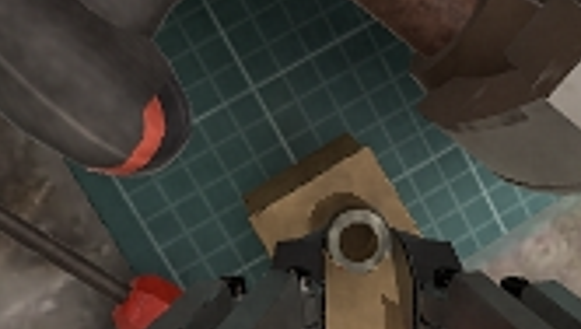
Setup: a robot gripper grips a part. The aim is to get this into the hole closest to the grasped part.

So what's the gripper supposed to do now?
Swing the part's tail end 3° right and 6° up in the image, pivoting on its leading end. Move the part 3.2 mm left and 1.2 mm up in the image. Then slide it straight in.
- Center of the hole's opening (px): [343, 227]
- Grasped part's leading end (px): [356, 233]
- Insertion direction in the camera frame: [-0.03, 0.22, 0.98]
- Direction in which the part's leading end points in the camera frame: [0.02, 0.12, 0.99]
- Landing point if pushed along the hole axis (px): [354, 231]
